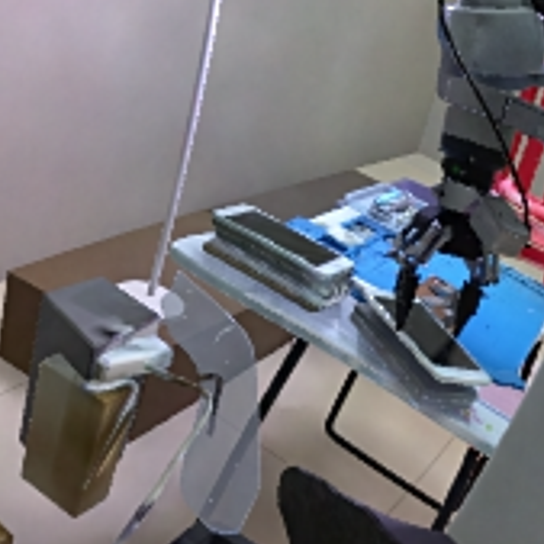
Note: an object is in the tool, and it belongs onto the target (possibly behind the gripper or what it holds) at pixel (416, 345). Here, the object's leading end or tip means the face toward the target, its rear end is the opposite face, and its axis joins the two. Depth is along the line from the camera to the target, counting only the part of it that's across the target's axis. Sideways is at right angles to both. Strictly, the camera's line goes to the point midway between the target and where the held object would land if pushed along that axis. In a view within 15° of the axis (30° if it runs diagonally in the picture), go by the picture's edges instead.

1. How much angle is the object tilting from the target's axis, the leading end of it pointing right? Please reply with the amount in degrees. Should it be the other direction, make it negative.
0.0
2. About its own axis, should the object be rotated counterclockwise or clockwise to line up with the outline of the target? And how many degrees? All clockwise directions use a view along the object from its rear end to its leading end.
Clockwise, 0.4°
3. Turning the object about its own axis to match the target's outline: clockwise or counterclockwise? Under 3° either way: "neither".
neither
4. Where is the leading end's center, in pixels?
[423, 337]
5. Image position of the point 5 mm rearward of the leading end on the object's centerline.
[425, 333]
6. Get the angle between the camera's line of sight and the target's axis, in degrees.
67.3°
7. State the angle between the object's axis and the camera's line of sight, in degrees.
68.2°
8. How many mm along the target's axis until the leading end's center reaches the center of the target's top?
Hard to tell at this size: roughly 0 to 60 mm. A closer look would help.
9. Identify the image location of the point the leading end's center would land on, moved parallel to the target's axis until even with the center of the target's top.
[418, 348]
